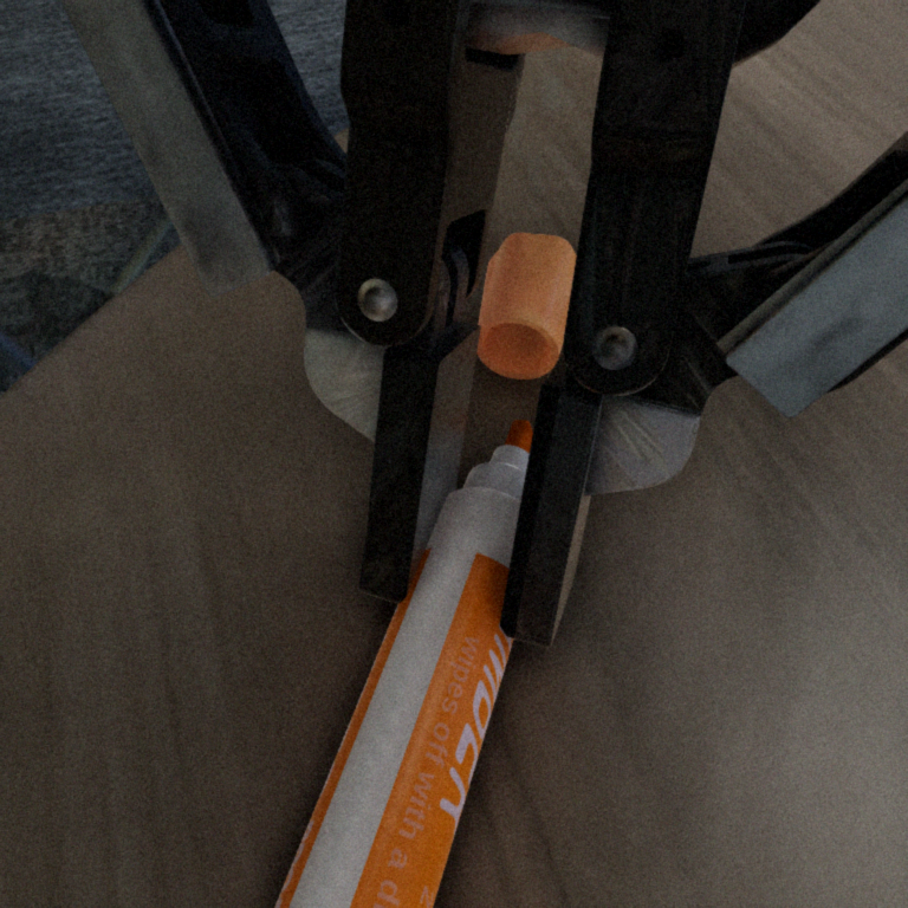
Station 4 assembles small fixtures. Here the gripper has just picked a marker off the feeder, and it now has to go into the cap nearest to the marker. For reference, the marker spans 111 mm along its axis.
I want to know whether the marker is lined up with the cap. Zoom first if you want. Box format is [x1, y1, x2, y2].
[430, 220, 750, 540]
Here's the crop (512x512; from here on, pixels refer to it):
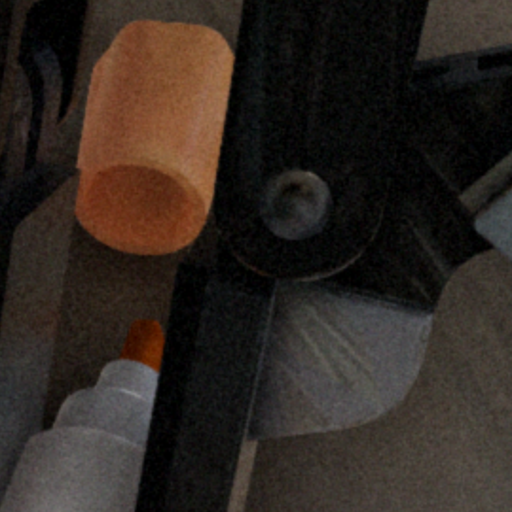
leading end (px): (150, 331)
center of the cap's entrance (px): (137, 208)
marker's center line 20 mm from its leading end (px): (98, 480)
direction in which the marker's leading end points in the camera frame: [0.31, -0.76, 0.58]
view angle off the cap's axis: 45.7°
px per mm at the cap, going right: 8.8
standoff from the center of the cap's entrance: 16.2 mm
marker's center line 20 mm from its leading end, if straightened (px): (114, 484)
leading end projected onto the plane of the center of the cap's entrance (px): (176, 226)

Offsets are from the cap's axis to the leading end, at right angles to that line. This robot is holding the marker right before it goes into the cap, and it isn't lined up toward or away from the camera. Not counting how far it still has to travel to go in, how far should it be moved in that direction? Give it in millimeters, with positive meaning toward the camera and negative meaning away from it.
+1.3 mm

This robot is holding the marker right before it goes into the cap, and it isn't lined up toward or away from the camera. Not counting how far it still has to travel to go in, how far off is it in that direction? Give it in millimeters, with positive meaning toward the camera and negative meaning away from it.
-1.3 mm

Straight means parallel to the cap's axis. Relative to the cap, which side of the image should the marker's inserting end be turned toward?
Left

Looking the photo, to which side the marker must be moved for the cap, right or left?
Left
